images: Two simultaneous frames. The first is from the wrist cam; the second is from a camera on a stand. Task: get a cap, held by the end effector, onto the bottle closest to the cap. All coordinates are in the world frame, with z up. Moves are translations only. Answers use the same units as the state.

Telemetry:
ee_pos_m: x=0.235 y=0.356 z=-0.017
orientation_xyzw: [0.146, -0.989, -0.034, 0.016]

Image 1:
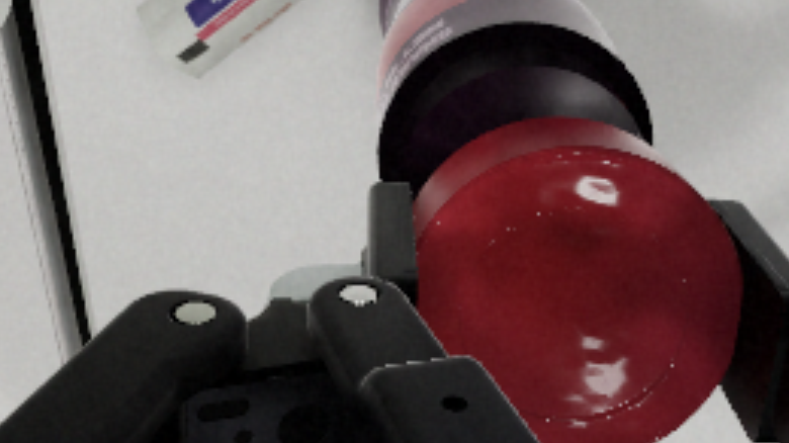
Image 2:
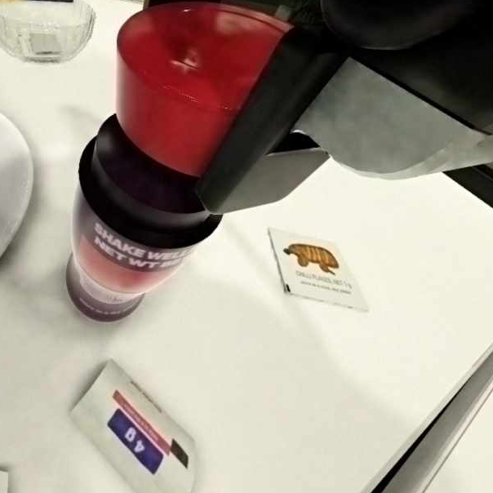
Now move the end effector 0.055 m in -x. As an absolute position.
x=0.180 y=0.356 z=-0.017
